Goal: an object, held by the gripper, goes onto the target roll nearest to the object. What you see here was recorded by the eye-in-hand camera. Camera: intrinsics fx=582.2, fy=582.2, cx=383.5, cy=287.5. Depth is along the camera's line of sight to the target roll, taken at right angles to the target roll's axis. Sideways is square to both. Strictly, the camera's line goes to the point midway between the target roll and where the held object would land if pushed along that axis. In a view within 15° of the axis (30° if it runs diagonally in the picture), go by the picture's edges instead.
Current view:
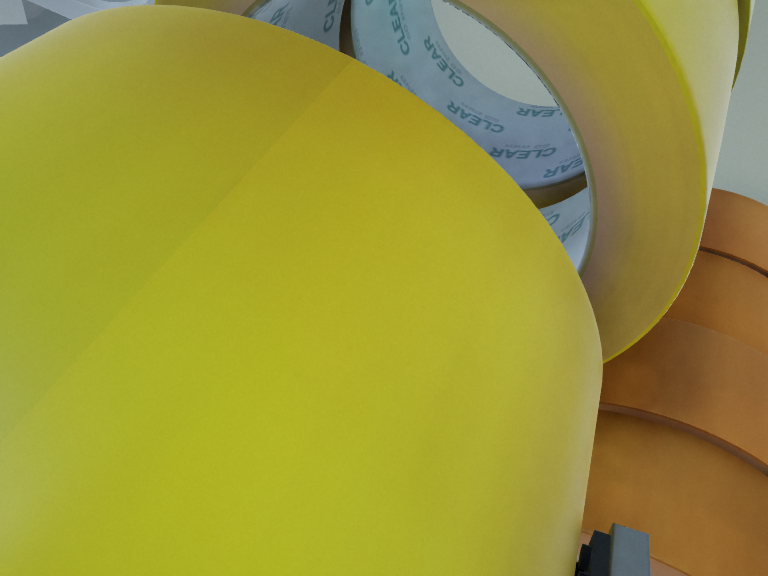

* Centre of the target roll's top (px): (383, 195)
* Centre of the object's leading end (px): (277, 325)
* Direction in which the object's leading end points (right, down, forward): [0.36, -0.68, 0.64]
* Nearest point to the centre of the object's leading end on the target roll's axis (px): (304, 291)
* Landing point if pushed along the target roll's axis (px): (353, 233)

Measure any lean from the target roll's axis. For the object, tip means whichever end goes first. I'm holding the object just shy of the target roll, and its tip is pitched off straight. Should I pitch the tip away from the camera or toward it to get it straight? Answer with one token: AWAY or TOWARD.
TOWARD

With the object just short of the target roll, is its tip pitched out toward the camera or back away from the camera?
Back away from the camera

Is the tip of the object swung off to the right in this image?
No.

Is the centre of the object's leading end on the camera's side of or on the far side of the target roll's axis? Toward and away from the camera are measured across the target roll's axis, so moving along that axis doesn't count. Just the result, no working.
Far side
